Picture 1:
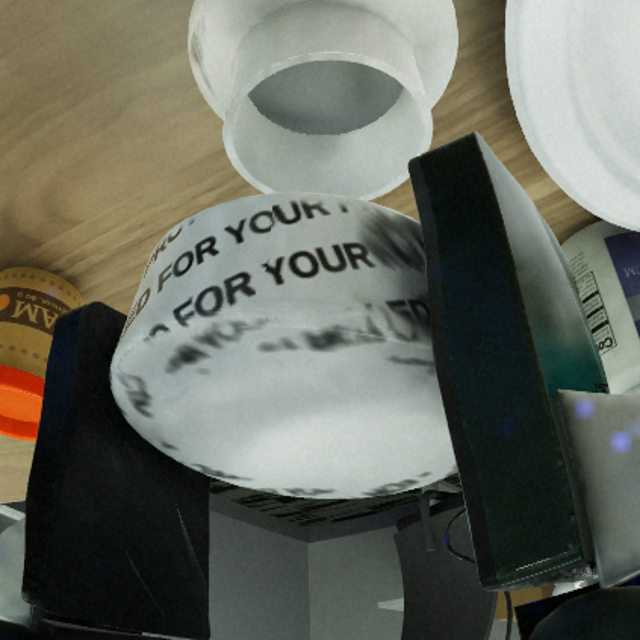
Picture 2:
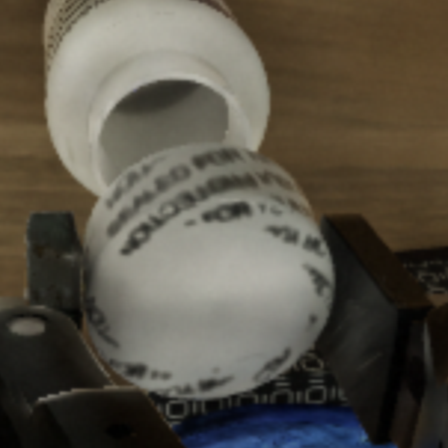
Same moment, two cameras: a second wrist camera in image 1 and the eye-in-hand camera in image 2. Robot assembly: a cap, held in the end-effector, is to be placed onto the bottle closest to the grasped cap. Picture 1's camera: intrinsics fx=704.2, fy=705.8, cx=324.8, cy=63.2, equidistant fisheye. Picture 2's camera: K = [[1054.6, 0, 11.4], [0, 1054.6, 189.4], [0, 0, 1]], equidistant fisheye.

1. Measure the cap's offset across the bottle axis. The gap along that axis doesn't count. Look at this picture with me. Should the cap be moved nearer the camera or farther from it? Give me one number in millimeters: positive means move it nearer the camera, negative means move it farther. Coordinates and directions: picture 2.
+3.2 mm

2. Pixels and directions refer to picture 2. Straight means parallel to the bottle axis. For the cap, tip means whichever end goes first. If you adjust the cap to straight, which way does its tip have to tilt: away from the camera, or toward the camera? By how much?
Away from the camera, 7 degrees

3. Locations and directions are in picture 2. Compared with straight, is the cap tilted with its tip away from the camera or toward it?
It's tilted with its tip toward the camera.
